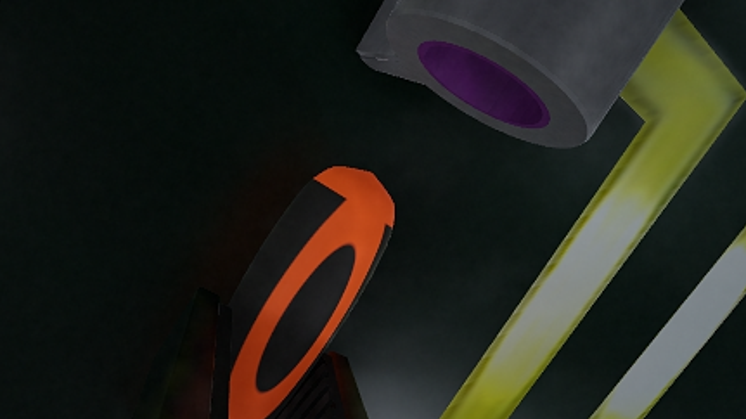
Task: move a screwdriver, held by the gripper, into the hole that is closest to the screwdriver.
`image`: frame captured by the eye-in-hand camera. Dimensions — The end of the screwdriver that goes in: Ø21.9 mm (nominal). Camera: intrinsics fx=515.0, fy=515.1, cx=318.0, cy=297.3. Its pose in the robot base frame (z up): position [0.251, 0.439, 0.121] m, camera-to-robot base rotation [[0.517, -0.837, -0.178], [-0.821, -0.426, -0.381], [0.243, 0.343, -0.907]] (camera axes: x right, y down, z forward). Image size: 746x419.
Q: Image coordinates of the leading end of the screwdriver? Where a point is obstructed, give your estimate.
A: [372, 172]
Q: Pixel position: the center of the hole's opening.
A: [481, 87]
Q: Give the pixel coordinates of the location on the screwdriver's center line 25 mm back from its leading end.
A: [305, 280]
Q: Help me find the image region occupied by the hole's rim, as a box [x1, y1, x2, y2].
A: [424, 45, 542, 124]
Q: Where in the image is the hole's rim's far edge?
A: [468, 102]
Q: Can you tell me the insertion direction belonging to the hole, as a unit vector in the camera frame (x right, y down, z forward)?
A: [0.52, -0.84, -0.18]
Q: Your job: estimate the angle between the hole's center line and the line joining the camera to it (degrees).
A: 73.1
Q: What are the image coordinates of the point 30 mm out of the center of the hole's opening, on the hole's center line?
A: [386, 238]
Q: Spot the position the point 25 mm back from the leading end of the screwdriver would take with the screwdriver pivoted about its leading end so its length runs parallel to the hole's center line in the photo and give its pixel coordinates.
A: [306, 280]
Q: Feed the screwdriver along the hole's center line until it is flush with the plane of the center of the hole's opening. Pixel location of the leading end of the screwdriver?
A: [431, 75]
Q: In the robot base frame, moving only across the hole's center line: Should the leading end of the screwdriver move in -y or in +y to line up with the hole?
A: -y
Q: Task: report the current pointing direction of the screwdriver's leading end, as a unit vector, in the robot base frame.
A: [1.00, -0.01, 0.00]
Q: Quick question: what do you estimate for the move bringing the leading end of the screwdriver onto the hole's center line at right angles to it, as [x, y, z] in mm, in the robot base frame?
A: [0.0, -4.5, 11.9]
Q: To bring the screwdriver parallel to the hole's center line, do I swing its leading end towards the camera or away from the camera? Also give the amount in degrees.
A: 0.2° towards
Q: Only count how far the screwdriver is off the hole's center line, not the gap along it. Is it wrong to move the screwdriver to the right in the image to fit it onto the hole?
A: No
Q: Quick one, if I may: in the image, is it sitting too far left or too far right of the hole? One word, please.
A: left
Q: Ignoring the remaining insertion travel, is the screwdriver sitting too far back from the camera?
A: Yes.
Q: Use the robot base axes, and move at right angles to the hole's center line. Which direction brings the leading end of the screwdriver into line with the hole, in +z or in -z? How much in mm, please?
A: 12 mm +z
